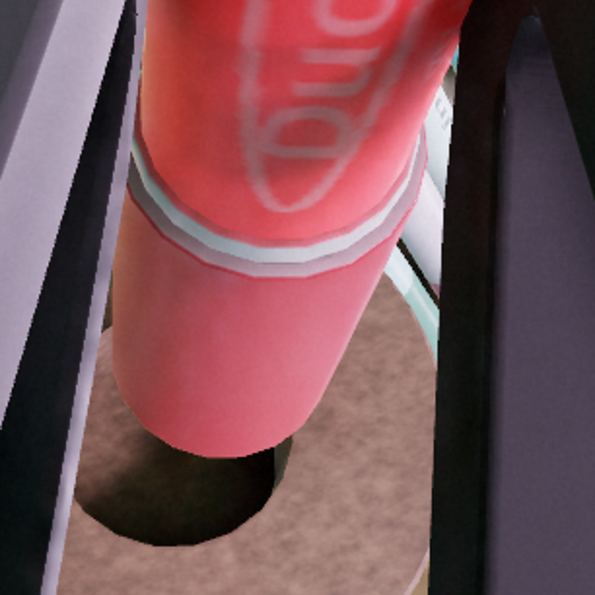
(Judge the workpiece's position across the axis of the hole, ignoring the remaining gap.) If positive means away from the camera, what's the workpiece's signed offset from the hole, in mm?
+2.4 mm
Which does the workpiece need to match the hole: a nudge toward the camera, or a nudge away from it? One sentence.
It needs a nudge toward the camera.
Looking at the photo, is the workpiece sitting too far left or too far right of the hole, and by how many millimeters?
Too far right, 3.2 mm
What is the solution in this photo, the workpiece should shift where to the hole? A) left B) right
A
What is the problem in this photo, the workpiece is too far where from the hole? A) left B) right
B
